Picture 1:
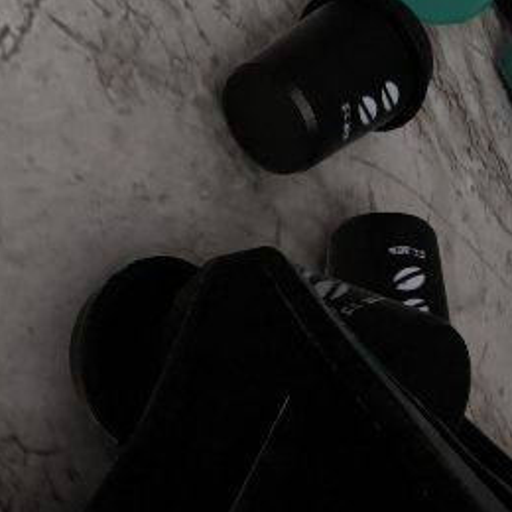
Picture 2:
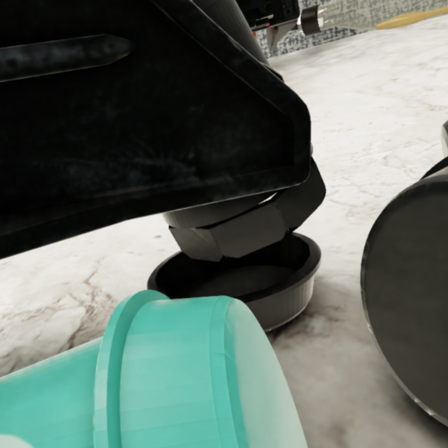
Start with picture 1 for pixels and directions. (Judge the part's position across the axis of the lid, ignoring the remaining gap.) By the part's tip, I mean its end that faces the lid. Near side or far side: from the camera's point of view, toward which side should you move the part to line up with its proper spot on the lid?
Near side
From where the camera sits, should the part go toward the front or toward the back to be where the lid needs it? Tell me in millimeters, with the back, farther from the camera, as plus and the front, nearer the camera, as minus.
-5 mm
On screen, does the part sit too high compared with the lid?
Yes
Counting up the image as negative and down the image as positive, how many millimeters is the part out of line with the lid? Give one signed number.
-4 mm
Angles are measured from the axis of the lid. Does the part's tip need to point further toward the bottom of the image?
Yes
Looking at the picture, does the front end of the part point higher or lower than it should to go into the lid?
higher
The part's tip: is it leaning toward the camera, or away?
away
